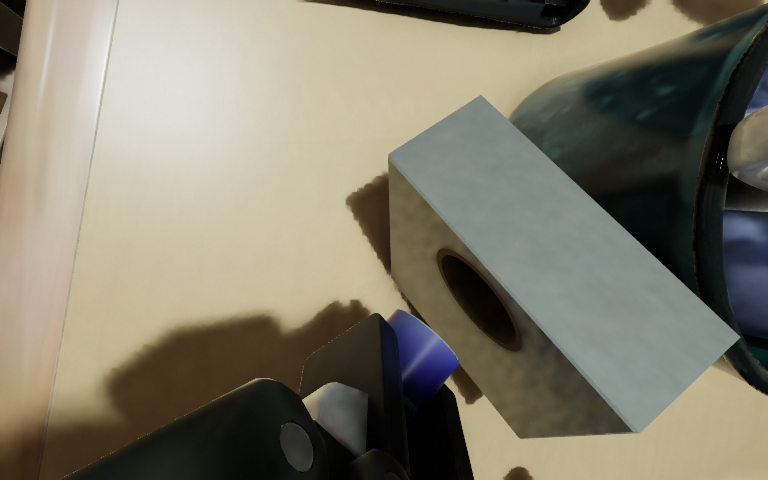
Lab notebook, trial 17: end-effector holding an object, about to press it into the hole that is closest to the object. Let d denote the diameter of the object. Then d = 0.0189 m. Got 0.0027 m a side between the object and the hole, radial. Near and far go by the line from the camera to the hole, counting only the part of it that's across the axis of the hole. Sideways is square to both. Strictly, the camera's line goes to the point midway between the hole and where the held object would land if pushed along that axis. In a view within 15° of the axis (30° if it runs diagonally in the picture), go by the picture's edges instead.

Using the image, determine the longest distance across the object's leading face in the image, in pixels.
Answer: 83 px

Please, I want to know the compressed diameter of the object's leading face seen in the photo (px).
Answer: 16 px

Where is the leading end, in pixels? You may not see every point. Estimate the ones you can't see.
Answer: (427, 335)

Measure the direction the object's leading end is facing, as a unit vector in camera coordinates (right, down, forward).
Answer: [0.66, -0.70, 0.28]

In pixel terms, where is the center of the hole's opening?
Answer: (476, 299)

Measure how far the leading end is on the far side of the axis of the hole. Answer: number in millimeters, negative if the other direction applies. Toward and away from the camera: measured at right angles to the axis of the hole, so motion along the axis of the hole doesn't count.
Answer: 6.6

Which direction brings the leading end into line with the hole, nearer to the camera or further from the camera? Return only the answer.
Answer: Nearer

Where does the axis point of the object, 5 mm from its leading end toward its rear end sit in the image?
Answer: (413, 352)

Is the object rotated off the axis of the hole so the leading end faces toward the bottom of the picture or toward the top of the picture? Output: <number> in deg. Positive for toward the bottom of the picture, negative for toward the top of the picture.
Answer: -12

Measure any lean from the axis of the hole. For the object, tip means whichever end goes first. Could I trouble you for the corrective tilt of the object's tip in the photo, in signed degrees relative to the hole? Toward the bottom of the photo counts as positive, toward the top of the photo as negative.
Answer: +12°

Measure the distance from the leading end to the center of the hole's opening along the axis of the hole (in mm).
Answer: 12.5 mm

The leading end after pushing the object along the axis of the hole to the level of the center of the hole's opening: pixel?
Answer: (468, 303)

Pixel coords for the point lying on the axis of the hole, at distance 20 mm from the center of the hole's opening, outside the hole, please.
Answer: (405, 354)

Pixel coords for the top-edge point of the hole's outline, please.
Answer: (442, 257)
